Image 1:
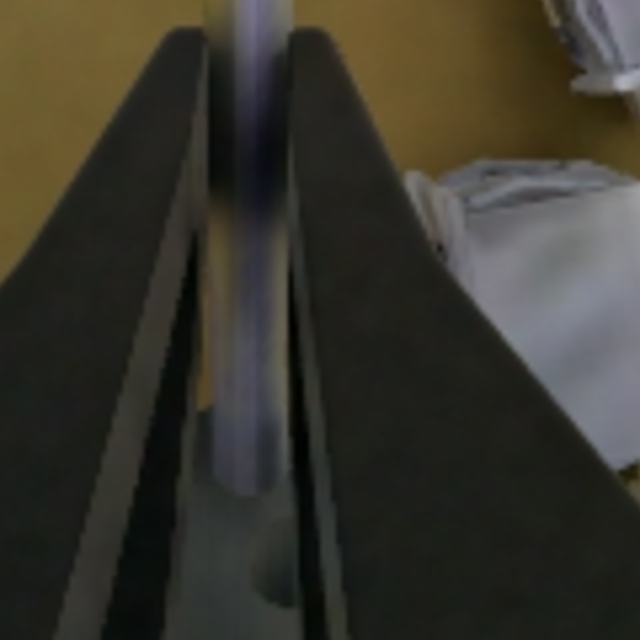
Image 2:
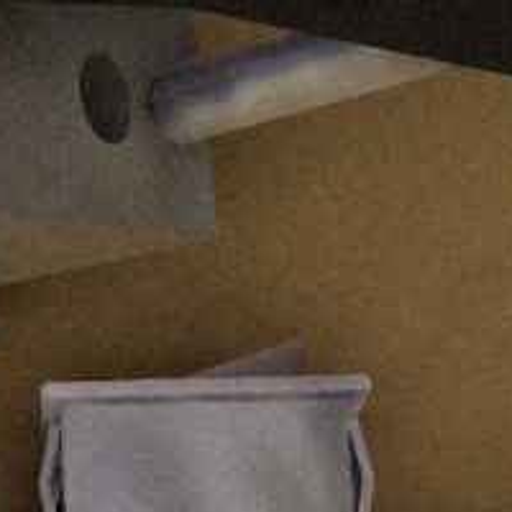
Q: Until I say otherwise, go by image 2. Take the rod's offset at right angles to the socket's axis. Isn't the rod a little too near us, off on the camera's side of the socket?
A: No

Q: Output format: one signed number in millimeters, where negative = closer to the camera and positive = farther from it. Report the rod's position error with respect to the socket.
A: 9.1

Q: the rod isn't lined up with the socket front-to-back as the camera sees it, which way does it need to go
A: forward, toward the camera

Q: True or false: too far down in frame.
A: True
